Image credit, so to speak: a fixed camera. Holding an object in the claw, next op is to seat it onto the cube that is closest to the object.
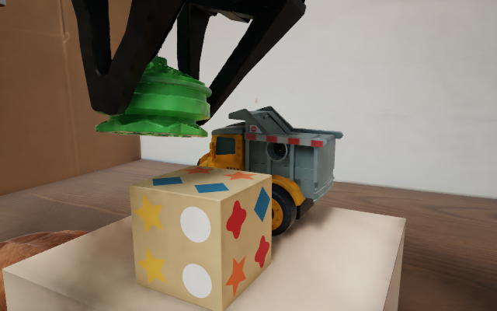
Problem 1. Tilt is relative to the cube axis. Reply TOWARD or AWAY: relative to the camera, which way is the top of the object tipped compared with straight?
AWAY

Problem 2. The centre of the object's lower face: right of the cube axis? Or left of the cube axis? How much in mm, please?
Left, 22.7 mm

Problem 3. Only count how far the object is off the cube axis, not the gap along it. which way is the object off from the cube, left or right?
left

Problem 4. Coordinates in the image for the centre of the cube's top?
(204, 178)

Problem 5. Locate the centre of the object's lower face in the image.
(153, 134)

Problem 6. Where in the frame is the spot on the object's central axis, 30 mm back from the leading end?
(155, 68)

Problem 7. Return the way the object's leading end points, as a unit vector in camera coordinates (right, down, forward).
[-0.04, 1.00, 0.01]

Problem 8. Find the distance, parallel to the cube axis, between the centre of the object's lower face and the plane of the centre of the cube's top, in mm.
21.8 mm

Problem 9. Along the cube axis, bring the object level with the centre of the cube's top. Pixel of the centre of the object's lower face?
(155, 181)
